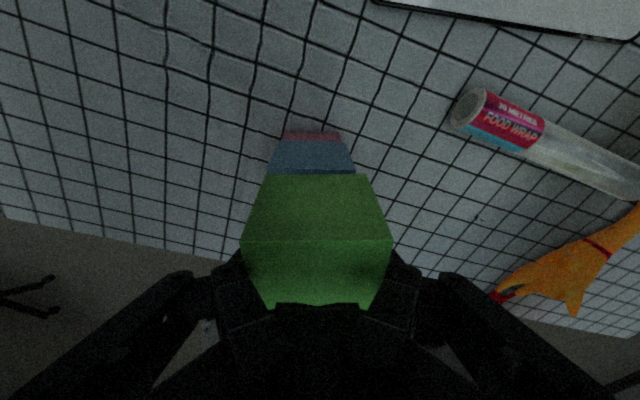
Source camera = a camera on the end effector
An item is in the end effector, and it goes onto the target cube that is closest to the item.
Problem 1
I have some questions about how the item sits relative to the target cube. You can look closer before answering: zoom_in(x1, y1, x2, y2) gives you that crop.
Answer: zoom_in(200, 130, 400, 330)
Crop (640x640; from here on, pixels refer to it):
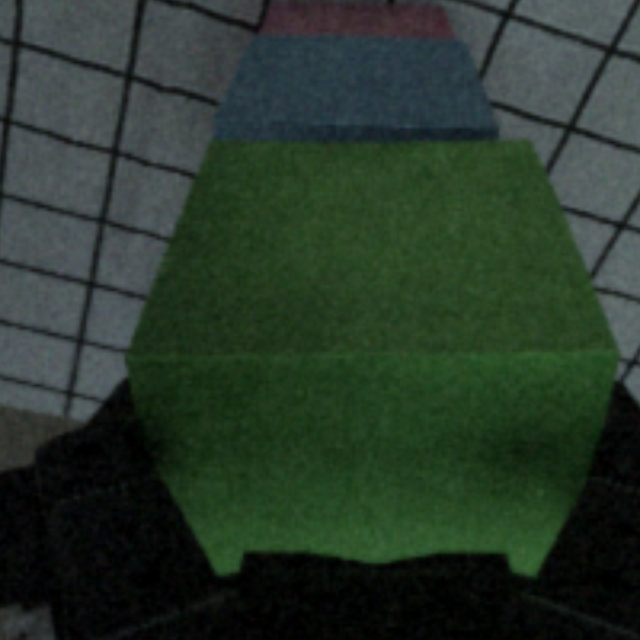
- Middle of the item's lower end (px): [371, 264]
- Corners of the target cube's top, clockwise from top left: [207, 119], [502, 128], [471, 354], [227, 349]
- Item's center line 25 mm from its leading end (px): [372, 330]
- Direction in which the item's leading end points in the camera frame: [-0.02, -0.54, 0.84]
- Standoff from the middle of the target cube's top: 12.3 mm
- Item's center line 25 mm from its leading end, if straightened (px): [372, 328]
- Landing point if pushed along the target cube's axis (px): [371, 237]
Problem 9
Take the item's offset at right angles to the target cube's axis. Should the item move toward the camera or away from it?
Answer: away
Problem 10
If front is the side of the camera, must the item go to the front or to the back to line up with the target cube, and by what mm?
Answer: To the back, 3.5 mm.
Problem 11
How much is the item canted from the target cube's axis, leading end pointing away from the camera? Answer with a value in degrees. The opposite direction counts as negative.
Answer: -1
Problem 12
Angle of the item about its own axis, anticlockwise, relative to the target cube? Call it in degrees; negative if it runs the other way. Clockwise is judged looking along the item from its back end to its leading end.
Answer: +2
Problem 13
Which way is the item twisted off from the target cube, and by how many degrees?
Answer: Counterclockwise, 2°
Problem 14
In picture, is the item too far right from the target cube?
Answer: Yes
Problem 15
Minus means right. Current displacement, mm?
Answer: -5.0 mm
